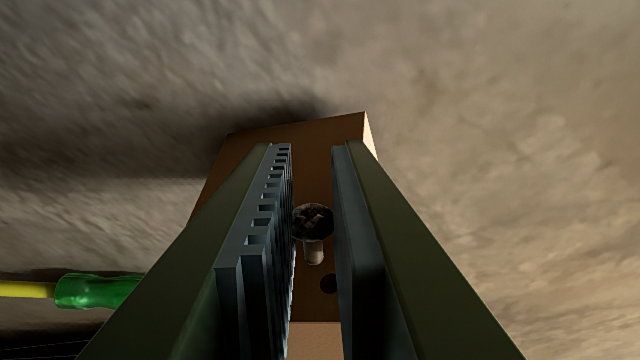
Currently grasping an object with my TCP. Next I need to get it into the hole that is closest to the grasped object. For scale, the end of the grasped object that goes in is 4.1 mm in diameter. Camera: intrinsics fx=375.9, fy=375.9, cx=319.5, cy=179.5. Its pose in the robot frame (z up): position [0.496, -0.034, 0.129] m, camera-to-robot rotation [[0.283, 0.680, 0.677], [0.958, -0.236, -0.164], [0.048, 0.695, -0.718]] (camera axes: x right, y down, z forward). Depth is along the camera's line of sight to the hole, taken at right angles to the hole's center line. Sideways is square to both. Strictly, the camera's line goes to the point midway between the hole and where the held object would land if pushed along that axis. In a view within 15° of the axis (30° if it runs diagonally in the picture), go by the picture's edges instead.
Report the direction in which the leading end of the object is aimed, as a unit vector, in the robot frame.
[0.96, -0.24, 0.13]

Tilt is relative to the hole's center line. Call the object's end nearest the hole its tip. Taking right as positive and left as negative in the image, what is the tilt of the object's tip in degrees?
-16°

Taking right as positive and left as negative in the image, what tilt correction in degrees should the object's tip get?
16°

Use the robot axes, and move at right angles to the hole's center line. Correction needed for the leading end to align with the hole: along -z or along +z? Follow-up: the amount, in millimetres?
-z, 2 mm

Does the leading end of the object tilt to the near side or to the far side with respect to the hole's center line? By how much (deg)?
Near side, 2°

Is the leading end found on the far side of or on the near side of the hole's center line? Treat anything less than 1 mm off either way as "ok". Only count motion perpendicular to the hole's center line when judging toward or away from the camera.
Near side

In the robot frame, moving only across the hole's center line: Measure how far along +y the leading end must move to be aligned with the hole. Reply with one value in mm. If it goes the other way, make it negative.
0

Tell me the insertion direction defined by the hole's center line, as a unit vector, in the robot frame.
[1.00, 0.00, 0.00]

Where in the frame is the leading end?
(314, 258)

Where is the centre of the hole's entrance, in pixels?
(330, 283)

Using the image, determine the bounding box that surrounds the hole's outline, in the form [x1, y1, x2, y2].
[319, 273, 341, 293]

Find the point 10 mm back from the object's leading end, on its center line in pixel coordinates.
(311, 225)

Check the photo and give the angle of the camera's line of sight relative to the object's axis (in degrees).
41°

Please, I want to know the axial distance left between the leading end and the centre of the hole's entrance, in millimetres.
15 mm

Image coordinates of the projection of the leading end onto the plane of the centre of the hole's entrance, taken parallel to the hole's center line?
(332, 291)
